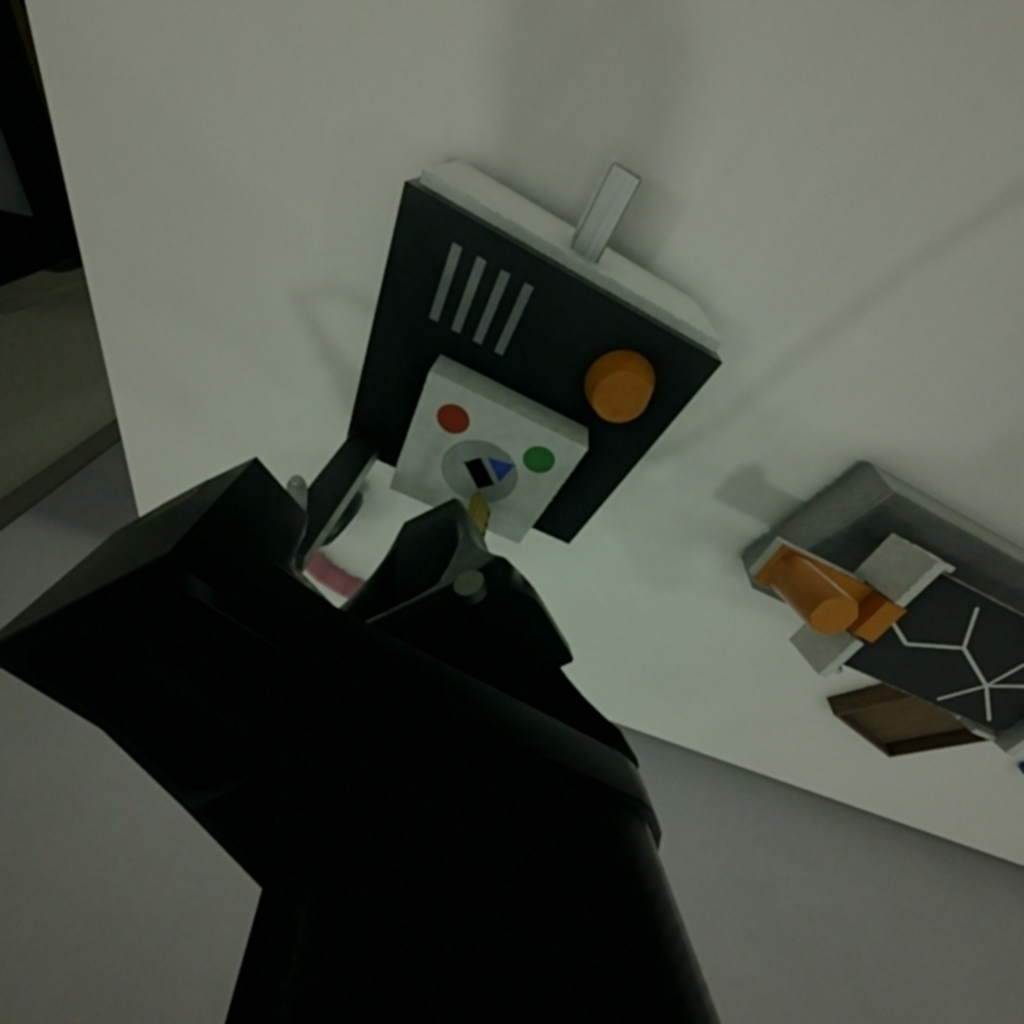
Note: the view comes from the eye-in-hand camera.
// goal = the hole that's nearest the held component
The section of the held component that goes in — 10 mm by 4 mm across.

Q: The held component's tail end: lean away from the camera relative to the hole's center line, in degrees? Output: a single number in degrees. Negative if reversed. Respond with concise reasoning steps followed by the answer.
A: If it were straight, the held component would be seen about 41° from end-on
It's seen about 40° from end-on
Its tail end leans 41 - 40 = 1° closer to the camera, so its leading end points farther from the camera
Answer: -1
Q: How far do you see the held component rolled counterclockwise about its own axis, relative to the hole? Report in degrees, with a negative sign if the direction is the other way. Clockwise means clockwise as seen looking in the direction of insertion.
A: 4
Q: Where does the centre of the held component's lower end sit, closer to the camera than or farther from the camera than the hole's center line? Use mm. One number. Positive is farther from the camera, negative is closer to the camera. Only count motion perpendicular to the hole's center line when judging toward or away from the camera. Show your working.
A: Leading end at [482, 498], hole at [479, 473]
Gap along the axis ≈ 2.6 mm
Pushed straight in, it lands at [483, 494]
Its miss has a component of 19.1 px farther from the camera
Scale that way ≈ 1.97 px/mm
Offset = 19.1 / 1.97 = 9.7 mm
Answer: 9.7
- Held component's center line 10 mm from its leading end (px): [478, 515]
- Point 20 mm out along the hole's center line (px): [468, 507]
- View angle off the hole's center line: 38 degrees
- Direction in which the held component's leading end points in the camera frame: [0.11, -0.64, 0.76]
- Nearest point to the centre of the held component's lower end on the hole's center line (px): [477, 477]
